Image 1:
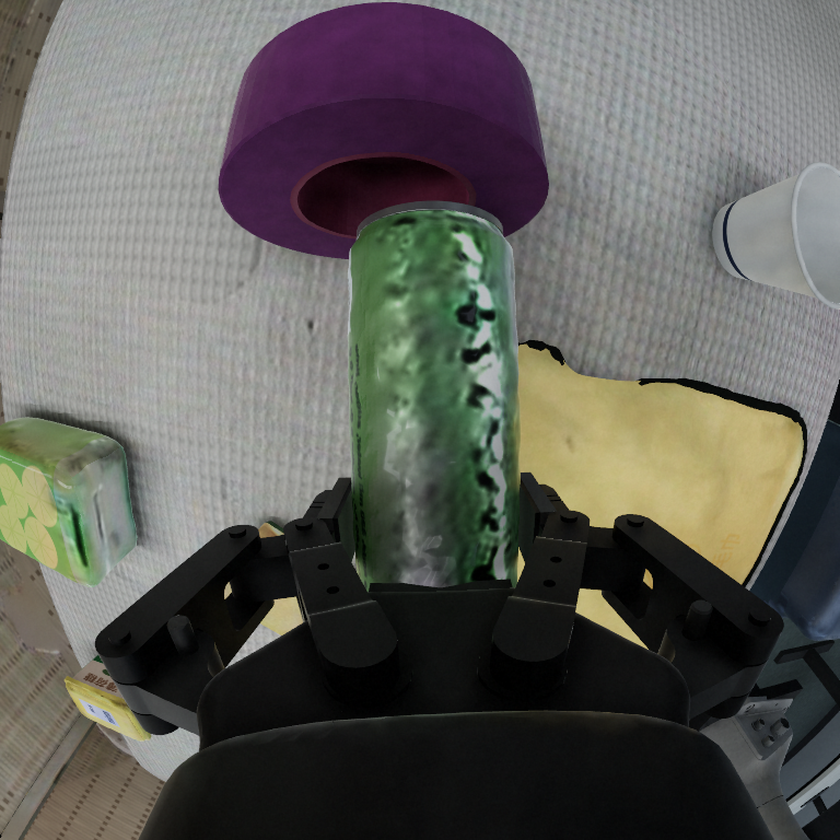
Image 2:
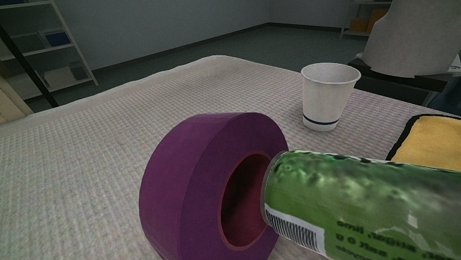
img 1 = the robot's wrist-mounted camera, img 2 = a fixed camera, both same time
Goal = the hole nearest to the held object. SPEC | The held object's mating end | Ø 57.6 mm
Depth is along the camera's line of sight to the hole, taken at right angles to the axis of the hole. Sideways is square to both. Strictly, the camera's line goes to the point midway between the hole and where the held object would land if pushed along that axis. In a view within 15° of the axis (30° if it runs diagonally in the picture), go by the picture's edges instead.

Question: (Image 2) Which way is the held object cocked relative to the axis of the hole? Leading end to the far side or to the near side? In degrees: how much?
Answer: 1 degree to the near side
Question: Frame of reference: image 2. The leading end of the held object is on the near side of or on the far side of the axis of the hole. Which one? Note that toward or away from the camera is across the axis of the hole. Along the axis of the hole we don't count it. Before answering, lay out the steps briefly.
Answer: Image 2: leading end at [280, 187], hole at [253, 198]
Image 1: leading end at [429, 233], hole at [383, 204]
Let g be the gap along the axis, d the offset away from image 2's camera, and s the offset downward in image 2
s ≈ -12.9 mm
In image 2 it looks 15.8 mm out along the axis: 0.84 g + 0.54 d + 0.03 s = 15.8
In image 1 it looks 16.6 mm across the axis (right is positive): 0.67 d - 0.74 s = 16.6
Solving: g = 12.5 mm, d = 10.5 mm
So: far side
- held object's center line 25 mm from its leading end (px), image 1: [431, 300]
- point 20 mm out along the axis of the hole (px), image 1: [382, 253]
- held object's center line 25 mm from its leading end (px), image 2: [317, 198]
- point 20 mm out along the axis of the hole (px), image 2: [279, 208]
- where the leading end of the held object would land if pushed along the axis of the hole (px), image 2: [265, 183]
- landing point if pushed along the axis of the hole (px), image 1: [428, 203]
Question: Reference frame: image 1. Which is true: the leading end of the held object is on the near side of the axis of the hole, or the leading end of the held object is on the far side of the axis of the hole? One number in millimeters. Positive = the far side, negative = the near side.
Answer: 0.0
